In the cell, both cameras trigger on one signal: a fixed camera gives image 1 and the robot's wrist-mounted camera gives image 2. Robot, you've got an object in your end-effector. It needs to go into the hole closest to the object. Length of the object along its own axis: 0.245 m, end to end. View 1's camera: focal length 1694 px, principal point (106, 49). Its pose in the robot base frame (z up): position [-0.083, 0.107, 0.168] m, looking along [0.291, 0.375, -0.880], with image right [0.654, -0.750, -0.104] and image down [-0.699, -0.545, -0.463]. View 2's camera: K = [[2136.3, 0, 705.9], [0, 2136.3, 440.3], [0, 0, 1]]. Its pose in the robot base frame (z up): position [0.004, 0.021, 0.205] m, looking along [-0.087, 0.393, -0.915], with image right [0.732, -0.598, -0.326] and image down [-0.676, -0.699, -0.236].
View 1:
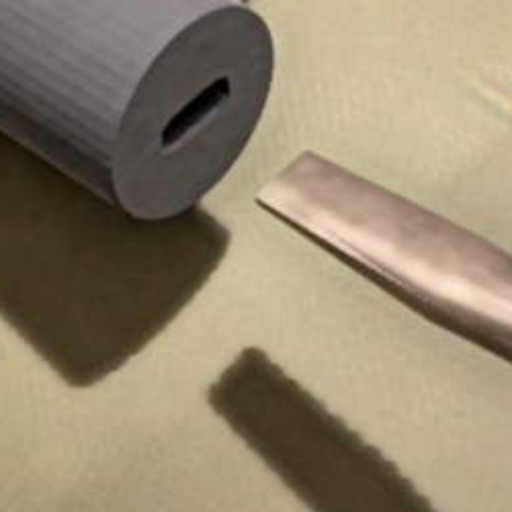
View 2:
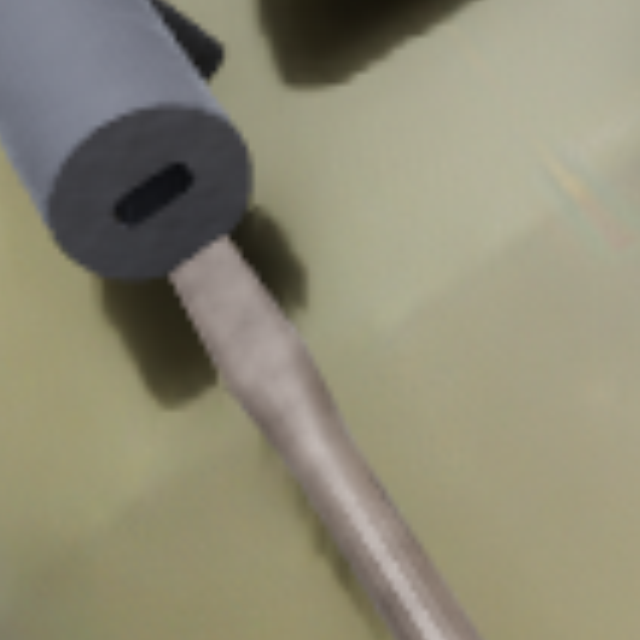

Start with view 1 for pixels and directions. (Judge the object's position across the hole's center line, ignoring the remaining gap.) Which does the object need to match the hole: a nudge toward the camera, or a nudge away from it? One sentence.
It needs a nudge toward the camera.
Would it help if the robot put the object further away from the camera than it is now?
No
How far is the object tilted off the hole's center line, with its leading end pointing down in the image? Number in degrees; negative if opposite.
1
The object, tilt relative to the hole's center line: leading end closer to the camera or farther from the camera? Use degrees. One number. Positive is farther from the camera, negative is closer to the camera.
1
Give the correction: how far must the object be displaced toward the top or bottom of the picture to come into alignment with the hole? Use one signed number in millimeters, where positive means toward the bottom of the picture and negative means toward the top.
-0.8 mm
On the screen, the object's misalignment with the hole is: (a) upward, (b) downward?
(b) downward
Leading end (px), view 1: (282, 176)
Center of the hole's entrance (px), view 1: (196, 114)
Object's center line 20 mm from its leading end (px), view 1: (477, 291)
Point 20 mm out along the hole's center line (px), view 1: (378, 223)
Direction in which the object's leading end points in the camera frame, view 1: [-0.70, -0.40, 0.59]
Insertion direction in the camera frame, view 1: [-0.70, -0.41, 0.58]
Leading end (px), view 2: (199, 259)
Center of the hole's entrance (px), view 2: (153, 195)
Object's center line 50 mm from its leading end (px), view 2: (410, 595)
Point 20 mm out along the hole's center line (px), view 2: (226, 312)
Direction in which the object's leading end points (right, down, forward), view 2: [-0.50, -0.61, 0.62]
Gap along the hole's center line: 9.4 mm
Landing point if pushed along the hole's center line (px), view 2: (166, 205)
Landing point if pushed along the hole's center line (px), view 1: (201, 128)
